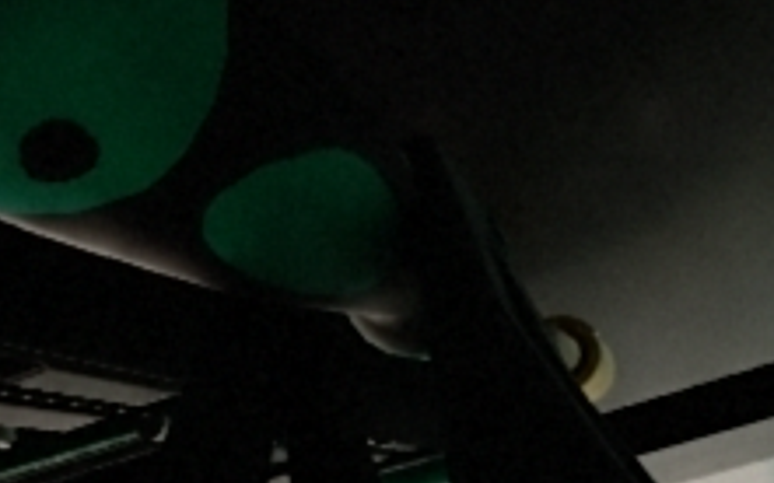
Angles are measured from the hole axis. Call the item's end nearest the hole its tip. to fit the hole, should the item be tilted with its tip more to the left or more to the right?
left
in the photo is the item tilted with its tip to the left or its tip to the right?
right
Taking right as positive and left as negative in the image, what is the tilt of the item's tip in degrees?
2.1°
